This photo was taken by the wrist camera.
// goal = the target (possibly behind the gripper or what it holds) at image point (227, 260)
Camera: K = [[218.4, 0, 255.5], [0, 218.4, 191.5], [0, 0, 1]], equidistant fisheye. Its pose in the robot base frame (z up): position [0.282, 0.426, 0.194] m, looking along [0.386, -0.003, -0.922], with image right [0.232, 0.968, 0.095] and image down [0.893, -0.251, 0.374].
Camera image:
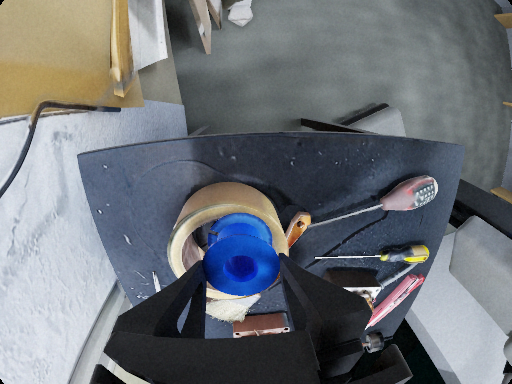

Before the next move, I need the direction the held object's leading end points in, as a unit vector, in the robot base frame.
[0.05, 0.01, -1.00]
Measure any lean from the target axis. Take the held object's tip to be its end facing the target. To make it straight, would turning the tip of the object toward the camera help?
Yes
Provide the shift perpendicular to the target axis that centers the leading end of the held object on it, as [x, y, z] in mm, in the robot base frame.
[18.6, -16.1, 0.0]
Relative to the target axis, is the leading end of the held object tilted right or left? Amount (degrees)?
Right, 1°
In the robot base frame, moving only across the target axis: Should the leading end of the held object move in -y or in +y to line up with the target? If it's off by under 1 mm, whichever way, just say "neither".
-y
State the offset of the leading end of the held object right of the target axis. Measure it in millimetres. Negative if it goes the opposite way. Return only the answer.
10.4
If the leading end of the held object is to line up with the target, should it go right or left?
Left
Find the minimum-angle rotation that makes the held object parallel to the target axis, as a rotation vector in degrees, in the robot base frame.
[0, 3, 0]
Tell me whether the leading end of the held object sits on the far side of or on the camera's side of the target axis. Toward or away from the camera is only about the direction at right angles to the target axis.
Camera's side
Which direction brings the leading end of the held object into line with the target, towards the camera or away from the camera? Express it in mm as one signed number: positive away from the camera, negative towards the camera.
22.4
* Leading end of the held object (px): x=239, y=241
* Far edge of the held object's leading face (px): x=239, y=266
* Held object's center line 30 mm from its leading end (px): x=240, y=265
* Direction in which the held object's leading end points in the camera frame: [-0.08, -0.33, 0.94]
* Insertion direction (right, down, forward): [-0.09, -0.37, 0.92]
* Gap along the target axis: 3.6 mm
